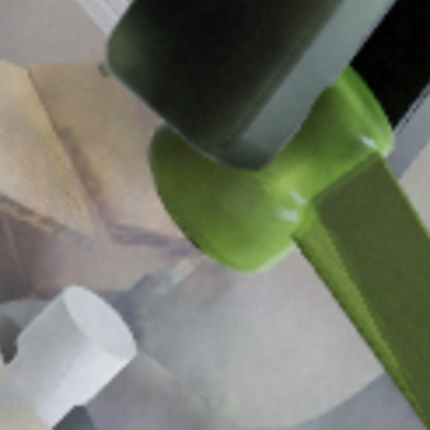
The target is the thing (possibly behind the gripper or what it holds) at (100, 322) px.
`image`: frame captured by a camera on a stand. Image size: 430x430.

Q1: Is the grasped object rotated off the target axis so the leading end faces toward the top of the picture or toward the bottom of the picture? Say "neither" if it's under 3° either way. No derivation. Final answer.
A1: Up
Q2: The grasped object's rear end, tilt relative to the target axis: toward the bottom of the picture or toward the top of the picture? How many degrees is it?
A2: Down, 7°
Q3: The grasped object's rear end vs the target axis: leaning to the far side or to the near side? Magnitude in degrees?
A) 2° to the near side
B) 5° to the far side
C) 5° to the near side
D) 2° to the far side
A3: C
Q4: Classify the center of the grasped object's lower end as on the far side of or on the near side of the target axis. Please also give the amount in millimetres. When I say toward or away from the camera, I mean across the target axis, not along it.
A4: Far side, 3.7 mm
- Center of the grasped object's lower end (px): (194, 210)
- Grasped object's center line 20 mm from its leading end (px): (351, 93)
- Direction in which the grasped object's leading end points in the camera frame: [-0.74, 0.55, 0.39]
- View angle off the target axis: 67°
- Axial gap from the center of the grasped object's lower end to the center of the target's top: 14.3 mm
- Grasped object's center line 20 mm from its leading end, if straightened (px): (336, 70)
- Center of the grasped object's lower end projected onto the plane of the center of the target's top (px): (101, 303)
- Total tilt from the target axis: 9°
